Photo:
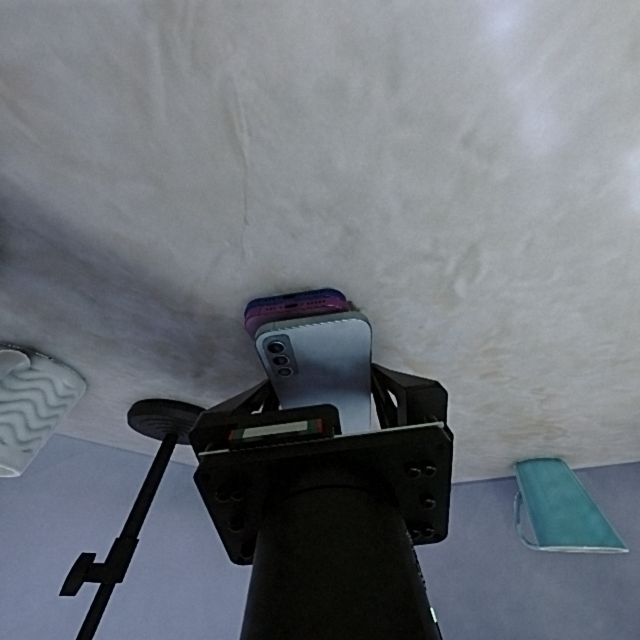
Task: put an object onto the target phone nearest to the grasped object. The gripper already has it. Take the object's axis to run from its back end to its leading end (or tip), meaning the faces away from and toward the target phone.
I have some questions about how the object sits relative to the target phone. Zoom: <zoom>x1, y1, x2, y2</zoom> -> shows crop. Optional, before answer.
<zoom>170, 240, 410, 480</zoom>
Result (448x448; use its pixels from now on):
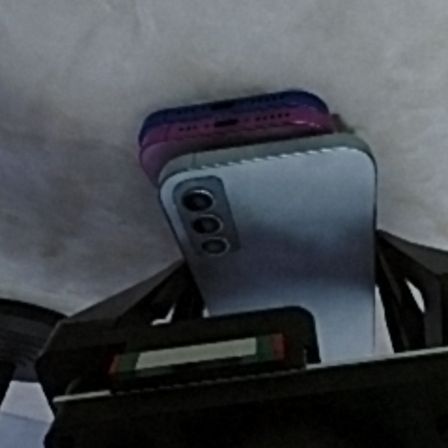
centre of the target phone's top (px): (275, 250)
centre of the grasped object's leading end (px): (287, 274)
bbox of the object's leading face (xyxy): [150, 126, 372, 362]
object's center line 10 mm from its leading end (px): (289, 295)
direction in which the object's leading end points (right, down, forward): [-0.07, -0.65, 0.75]
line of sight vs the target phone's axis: 59 degrees
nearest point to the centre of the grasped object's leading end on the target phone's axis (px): (273, 274)
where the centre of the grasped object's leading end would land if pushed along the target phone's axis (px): (288, 249)

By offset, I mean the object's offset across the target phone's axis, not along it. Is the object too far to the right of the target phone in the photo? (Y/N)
Y

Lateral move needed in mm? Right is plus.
-5.7 mm

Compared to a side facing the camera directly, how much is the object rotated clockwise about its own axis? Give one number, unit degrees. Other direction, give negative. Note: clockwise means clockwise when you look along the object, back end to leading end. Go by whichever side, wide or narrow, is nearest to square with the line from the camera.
-4

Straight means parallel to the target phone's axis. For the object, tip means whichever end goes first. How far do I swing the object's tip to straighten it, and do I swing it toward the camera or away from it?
6°, toward the camera

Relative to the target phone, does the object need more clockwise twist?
No.

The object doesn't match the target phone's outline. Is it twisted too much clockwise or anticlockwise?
clockwise

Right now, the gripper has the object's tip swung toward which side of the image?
Left

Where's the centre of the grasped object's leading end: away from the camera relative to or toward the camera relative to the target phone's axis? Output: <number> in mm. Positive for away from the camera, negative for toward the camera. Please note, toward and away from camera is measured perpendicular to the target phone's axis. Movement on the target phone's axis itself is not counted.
-1.0
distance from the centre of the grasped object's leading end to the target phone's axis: 5.8 mm
